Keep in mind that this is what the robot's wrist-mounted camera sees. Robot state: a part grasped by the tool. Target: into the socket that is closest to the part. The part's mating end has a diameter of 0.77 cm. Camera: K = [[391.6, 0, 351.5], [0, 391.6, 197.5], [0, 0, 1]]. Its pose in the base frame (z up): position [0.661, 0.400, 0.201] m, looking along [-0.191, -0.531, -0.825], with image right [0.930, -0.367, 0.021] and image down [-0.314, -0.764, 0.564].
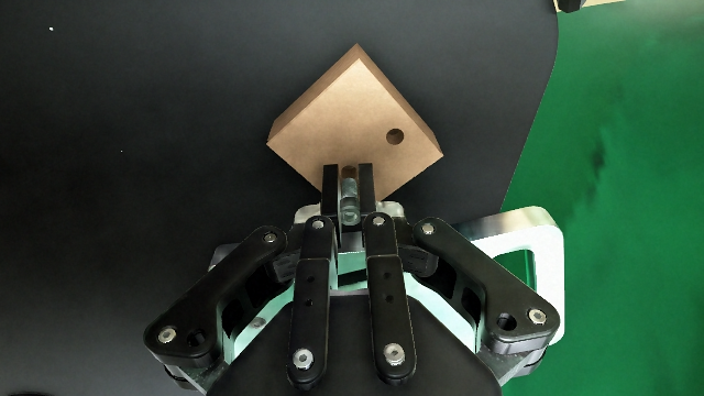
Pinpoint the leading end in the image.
[349, 183]
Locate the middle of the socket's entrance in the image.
[349, 172]
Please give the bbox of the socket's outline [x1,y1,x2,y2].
[340, 165, 357, 180]
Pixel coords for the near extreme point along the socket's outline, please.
[348, 165]
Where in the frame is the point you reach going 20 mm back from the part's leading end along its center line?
[350, 210]
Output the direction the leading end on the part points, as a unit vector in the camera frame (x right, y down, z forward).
[-0.02, -0.65, 0.76]
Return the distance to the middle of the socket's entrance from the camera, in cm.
20.1 cm
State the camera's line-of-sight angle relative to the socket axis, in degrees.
31 degrees
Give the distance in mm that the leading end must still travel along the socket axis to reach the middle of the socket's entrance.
3 mm
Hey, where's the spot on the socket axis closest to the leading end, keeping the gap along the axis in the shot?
[349, 175]
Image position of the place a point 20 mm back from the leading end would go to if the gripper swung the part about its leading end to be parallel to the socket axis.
[349, 206]
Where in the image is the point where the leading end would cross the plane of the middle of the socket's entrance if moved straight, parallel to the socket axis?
[349, 181]
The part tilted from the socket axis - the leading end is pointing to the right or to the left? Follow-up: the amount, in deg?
0 degrees
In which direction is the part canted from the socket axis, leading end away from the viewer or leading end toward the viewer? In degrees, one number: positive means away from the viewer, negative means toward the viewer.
-6
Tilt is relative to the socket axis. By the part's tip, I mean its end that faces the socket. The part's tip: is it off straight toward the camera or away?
Toward, by 6°.
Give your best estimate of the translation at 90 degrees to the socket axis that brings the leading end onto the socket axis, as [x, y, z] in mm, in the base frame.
[1.8, 4.6, 0.0]
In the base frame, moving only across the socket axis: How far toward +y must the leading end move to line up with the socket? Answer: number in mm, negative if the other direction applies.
+5
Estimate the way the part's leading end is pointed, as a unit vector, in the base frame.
[0.04, 0.11, -0.99]
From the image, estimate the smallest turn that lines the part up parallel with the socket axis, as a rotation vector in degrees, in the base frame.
[-6, 2, 0]
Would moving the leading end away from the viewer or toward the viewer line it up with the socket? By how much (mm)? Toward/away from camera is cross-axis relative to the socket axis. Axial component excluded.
toward, 5 mm
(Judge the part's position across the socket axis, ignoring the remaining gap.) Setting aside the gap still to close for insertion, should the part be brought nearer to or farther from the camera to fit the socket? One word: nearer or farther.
nearer
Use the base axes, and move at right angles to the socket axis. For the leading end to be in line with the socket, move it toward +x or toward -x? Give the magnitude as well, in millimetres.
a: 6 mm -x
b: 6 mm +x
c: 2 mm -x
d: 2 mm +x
d
